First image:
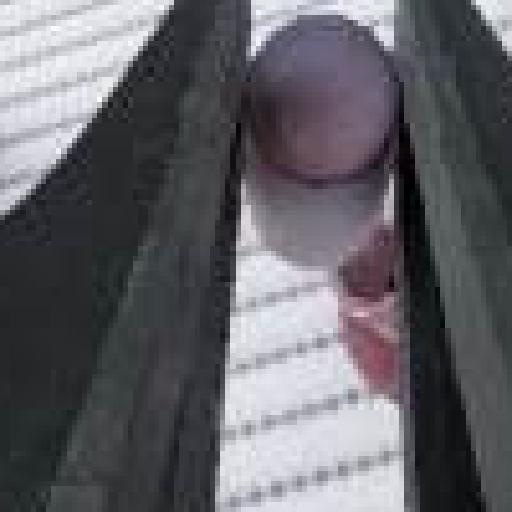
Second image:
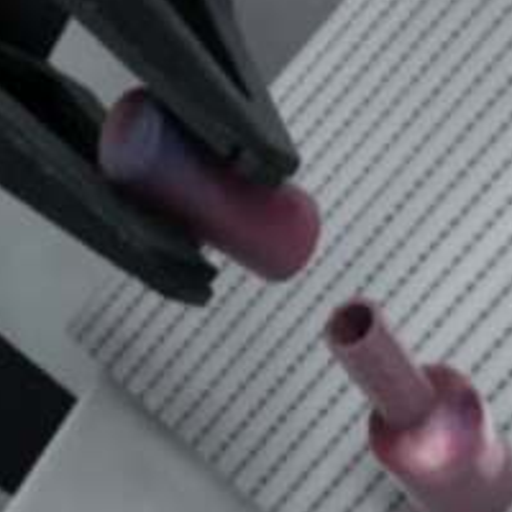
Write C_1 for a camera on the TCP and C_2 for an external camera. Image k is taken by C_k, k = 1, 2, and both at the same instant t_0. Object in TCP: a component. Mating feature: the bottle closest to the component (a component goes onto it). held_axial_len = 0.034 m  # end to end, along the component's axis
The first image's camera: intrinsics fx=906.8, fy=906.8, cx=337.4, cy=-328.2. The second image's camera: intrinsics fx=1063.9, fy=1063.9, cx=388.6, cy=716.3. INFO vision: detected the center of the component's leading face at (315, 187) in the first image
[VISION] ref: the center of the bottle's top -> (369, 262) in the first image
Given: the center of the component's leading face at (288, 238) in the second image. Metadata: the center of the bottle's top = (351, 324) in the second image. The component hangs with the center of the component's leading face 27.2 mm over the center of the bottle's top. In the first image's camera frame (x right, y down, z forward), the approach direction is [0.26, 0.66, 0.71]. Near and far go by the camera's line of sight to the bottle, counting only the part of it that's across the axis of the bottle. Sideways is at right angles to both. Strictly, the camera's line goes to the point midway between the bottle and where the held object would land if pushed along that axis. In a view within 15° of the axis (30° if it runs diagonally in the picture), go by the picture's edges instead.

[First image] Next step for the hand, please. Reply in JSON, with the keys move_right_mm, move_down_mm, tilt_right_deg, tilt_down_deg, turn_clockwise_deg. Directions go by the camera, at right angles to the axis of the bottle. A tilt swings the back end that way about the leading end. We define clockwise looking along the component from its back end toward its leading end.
{"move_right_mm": -0.3, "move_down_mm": 2.6, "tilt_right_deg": -17, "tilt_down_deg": -1, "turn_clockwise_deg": 0}
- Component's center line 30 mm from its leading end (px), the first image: (322, 104)
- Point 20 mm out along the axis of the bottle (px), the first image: (329, 228)
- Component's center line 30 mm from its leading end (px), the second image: (145, 146)
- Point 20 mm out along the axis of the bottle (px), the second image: (302, 256)
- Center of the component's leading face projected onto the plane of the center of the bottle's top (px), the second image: (356, 333)
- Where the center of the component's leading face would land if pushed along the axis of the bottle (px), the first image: (371, 239)
